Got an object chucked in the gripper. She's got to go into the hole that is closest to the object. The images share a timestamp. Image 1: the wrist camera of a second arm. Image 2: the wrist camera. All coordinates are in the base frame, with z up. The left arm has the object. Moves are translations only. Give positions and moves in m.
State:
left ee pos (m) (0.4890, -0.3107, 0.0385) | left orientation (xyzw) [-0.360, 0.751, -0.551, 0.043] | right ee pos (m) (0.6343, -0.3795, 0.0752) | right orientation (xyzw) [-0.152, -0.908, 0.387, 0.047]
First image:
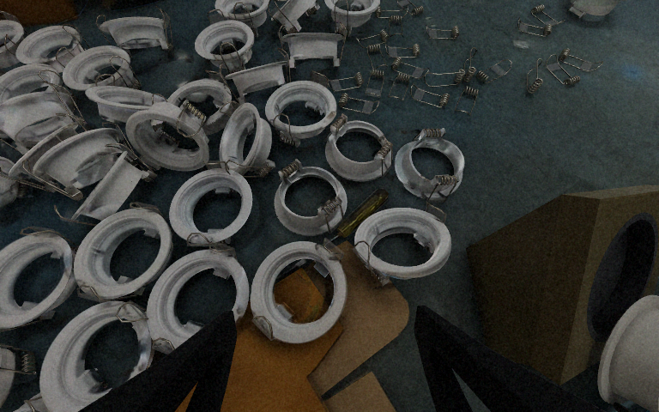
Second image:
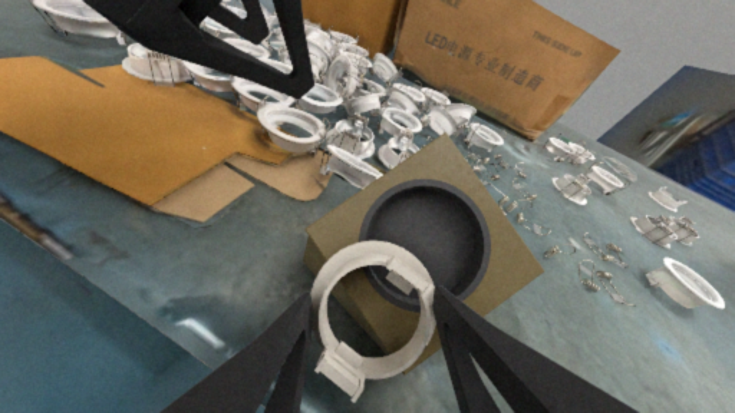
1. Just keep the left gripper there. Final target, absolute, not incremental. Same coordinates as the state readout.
(0.4890, -0.3107, 0.0385)
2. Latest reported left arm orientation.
[-0.360, 0.751, -0.551, 0.043]
